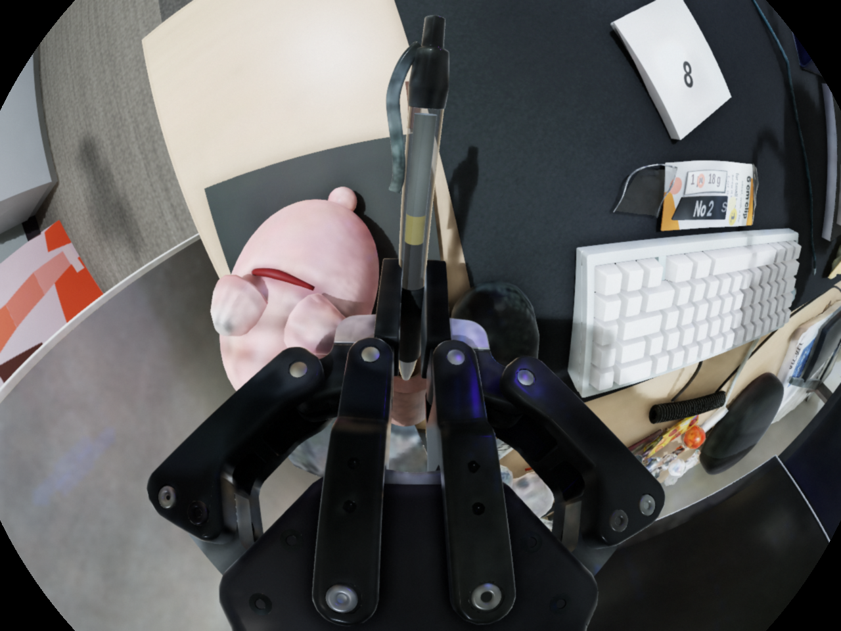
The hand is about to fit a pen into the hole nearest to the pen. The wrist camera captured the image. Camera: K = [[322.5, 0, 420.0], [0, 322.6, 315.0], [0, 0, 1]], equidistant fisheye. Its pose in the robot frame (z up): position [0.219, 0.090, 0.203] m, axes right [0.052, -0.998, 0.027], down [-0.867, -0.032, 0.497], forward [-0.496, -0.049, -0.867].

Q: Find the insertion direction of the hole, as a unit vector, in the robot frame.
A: [-0.95, 0.00, -0.32]

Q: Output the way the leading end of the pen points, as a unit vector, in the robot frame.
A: [-0.98, 0.02, -0.19]

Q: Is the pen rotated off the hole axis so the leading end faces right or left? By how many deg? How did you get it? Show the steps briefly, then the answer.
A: Leading end at (405, 377)
50 mm back along its center line: (412, 294)
If it were straight, that would be at (409, 305)
The difference has a component of 2.6 px right
At about 2.74 px/mm, that's 2.6 / 2.74 = 0.9 mm
Its tail end leans asin(0.9 / 50) = 1° that way, so its leading end points left
Answer: 1° left

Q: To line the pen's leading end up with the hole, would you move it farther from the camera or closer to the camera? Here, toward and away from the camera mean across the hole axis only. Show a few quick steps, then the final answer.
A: Leading end at (405, 377), hole at (406, 364)
Gap along the axis ≈ 3.2 mm
Pushed straight in, it lands at (405, 380)
Its miss has a component of 16.4 px closer to the camera
Scale that way ≈ 1.71 px/mm
Offset = 16.4 / 1.71 = 9.6 mm
Answer: Farther

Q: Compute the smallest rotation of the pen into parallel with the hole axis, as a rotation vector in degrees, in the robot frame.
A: [0, -7, 1]

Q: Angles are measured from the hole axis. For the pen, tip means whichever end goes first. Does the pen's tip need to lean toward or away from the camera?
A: It needs to lean away from the camera.

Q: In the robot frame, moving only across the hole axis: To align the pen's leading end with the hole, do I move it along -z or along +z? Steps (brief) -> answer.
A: Move right ≈ 0.0 mm, along [-0.01, -1.00, 0.02]
Move farther from the camera ≈ 9.6 mm, along [0.32, -0.02, -0.95]
z: 0.0 × 0.02 + 9.6 × -0.95 = -9.1 mm
Answer: -z

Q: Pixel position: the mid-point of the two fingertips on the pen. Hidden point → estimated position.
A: (412, 278)

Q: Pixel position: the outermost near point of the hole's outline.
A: (405, 377)

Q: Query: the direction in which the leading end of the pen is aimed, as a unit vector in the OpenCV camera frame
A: [-0.08, 0.75, 0.65]
